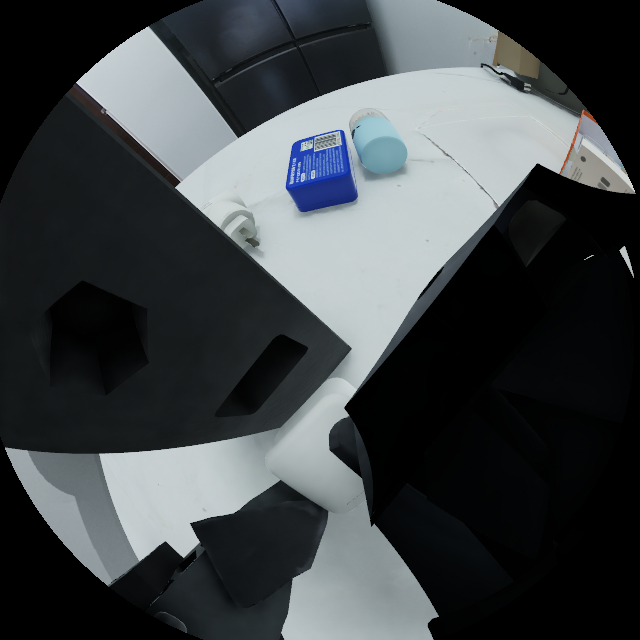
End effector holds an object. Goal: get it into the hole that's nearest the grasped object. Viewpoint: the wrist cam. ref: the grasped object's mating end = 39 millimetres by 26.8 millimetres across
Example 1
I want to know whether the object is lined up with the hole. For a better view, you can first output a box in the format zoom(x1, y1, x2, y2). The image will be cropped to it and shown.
zoom(180, 290, 410, 520)
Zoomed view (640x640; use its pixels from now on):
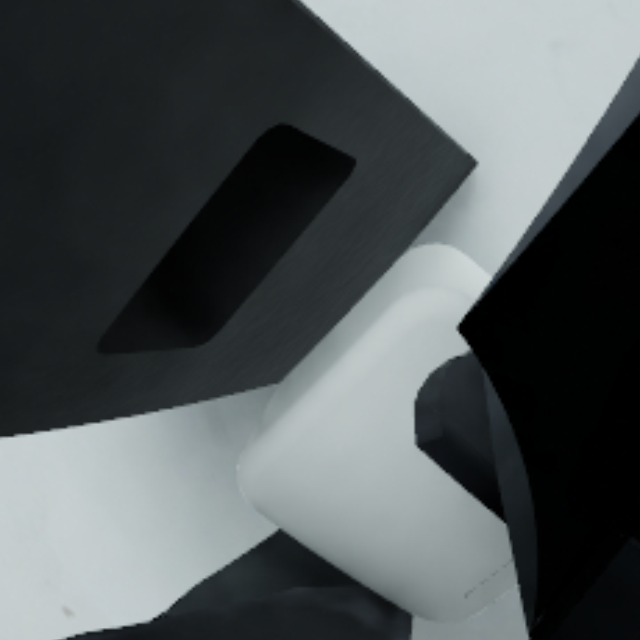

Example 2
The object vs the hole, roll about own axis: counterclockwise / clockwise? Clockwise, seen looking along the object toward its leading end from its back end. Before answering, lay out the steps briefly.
Across its leading end, its midline runs from (249, 427) to (417, 254)
Matched to the hole, that would run from (248, 429) to (417, 253)
So it's rolled about 2° counterclockwise
=> counterclockwise

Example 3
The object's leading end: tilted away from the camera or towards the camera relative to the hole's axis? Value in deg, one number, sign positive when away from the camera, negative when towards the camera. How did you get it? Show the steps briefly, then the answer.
If it were straight, the object would be seen about 77° from end-on
It's seen about 98° from end-on
Its back end leans 98 - 77 = 21° away from the camera, so its leading end points towards the camera
=> -21

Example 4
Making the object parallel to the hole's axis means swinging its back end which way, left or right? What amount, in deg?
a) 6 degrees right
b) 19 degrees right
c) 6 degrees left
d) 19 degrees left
c
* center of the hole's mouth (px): (233, 254)
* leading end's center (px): (328, 348)
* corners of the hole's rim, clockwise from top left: (274, 117), (362, 161), (206, 346), (87, 355)
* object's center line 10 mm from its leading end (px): (386, 395)
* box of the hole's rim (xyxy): [87, 117, 362, 355]
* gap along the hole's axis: 18.5 mm
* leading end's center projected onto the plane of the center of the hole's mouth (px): (238, 252)
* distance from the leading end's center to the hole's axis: 1.0 mm
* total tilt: 22 degrees
